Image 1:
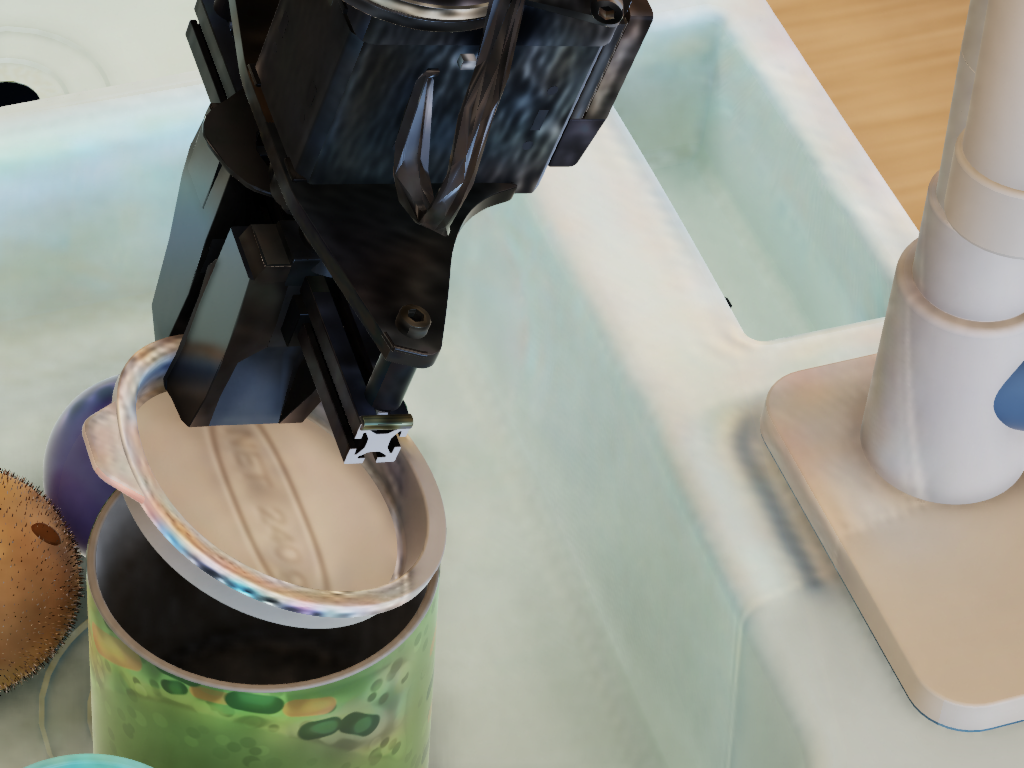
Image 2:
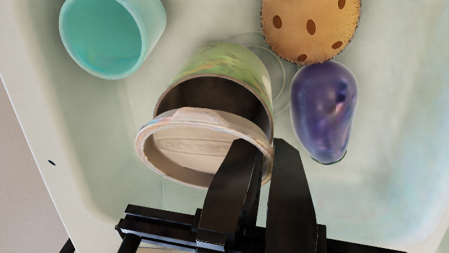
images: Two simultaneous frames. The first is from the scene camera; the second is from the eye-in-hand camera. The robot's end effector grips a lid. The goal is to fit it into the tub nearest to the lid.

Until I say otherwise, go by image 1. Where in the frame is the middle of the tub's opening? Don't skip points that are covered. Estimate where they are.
[264, 557]
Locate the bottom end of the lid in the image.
[257, 504]
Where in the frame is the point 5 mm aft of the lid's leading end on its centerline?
[269, 484]
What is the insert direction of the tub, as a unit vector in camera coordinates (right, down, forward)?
[-0.06, 0.70, 0.71]
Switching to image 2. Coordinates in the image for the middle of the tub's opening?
[212, 131]
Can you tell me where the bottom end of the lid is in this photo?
[208, 143]
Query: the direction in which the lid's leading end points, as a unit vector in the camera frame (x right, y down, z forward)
[0.15, -0.81, 0.57]
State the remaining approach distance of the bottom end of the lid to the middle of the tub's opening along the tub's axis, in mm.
13.6 mm
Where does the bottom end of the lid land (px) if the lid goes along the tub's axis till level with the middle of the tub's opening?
[213, 129]
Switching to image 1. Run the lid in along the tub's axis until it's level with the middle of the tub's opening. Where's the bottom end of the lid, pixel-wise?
[256, 556]
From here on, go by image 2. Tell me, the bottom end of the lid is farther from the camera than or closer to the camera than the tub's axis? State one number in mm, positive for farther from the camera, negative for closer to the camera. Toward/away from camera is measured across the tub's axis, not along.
-1.3
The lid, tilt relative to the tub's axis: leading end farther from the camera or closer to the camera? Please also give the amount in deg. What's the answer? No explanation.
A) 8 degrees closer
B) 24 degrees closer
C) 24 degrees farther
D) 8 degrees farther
B
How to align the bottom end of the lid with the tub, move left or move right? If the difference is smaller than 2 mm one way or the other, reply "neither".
neither
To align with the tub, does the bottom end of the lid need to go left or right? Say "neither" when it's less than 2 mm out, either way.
neither
